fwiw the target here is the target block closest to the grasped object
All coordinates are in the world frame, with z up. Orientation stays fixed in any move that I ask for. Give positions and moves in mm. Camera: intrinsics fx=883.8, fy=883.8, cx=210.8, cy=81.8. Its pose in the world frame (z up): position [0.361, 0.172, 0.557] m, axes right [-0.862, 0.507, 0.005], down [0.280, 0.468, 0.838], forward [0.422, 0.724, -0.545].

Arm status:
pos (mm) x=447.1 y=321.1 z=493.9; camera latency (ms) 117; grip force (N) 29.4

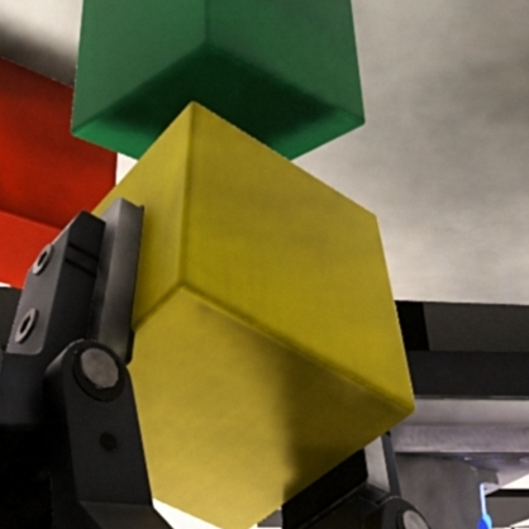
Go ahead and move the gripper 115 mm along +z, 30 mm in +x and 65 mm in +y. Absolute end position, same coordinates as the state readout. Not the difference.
x=477.1 y=386.1 z=608.9
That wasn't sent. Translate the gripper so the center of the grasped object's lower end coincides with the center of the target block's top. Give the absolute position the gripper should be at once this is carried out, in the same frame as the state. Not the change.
x=446.9 y=320.8 z=469.3
